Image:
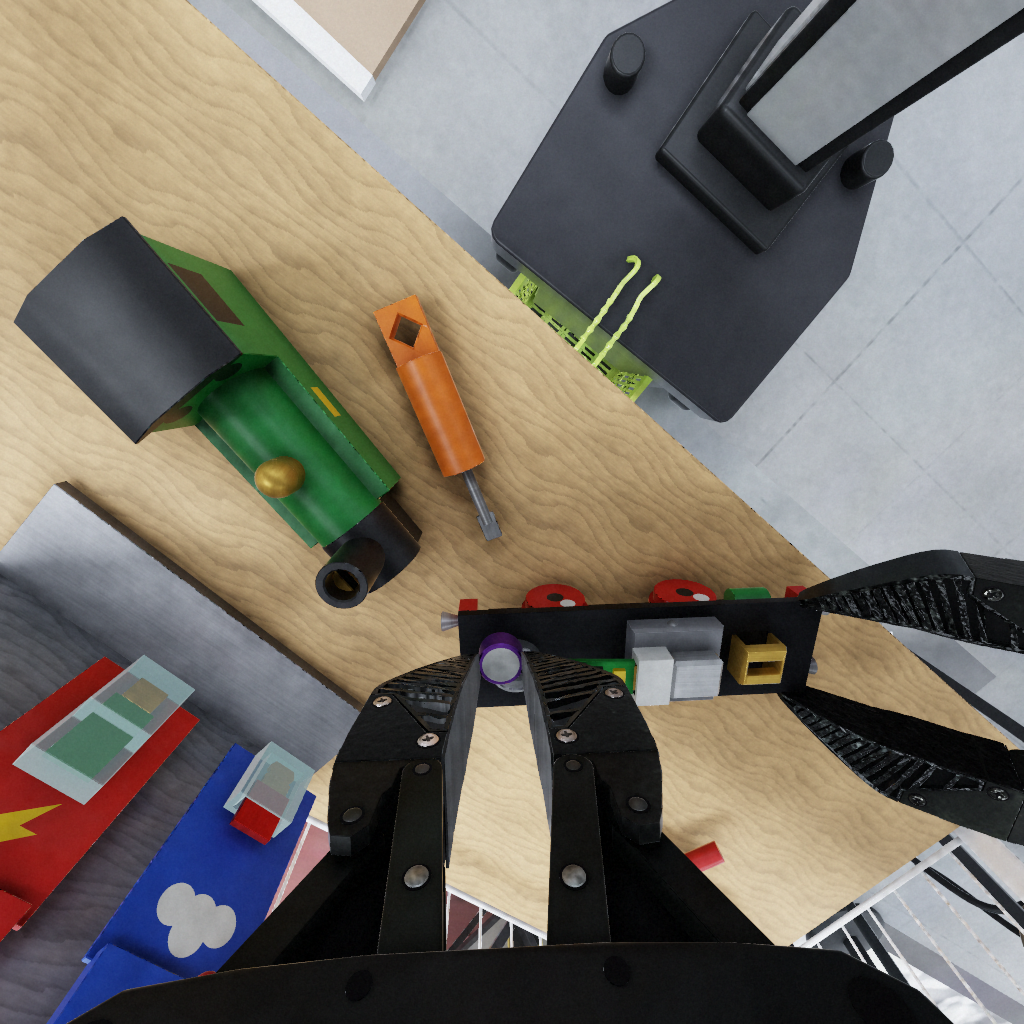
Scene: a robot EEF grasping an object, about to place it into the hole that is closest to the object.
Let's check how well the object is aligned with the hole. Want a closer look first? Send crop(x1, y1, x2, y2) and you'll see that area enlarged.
crop(430, 600, 560, 730)
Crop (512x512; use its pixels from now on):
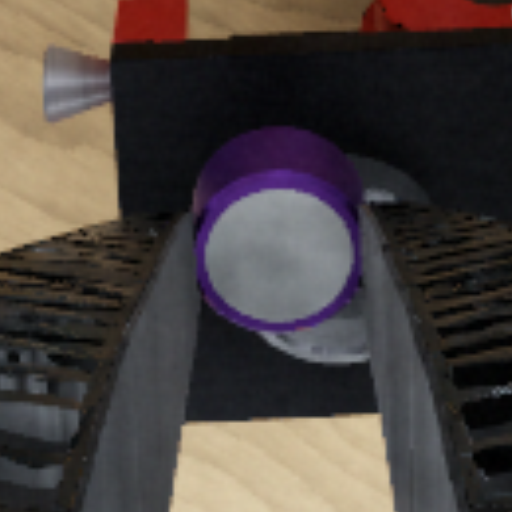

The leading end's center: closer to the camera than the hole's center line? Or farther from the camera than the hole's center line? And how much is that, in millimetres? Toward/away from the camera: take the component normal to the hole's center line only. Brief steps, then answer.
Leading end at (279, 202), hole at (340, 276)
Gap along the axis ≈ 1.7 mm
Pushed straight in, it lands at (278, 192)
Its miss has a component of 87.3 px closer to the camera
Scale that way ≈ 7.95 px/mm
Offset = 87.3 / 7.95 = 11.0 mm
=> closer, 11.0 mm

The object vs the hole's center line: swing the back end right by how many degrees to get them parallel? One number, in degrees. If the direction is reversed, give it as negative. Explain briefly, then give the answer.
Leading end at (279, 202)
10 mm back along its center line: (279, 256)
If it were straight, that would be at (280, 264)
The difference has a component of 0.5 px left
At about 10.1 px/mm, that's 0.5 / 10.1 = 0.0 mm
Its back end leans asin(0.0 / 10) = 0° that way
=> 0

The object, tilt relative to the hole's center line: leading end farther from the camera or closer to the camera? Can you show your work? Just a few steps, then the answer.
Leading end at (279, 202)
10 mm back along its center line: (279, 256)
If it were straight, that would be at (280, 264)
The difference has a component of 7.6 px closer to the camera
At about 8.53 px/mm, that's 7.6 / 8.53 = 0.9 mm
Its back end leans asin(0.9 / 10) = 5° that way, so its leading end points farther from the camera
=> farther

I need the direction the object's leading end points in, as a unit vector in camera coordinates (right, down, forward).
[-0.03, -0.22, 0.98]

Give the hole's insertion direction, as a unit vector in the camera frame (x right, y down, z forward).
[-0.04, -0.30, 0.95]

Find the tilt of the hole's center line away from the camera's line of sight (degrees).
38°

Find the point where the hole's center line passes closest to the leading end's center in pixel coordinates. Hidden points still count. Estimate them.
(341, 287)

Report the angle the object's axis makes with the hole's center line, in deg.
5°
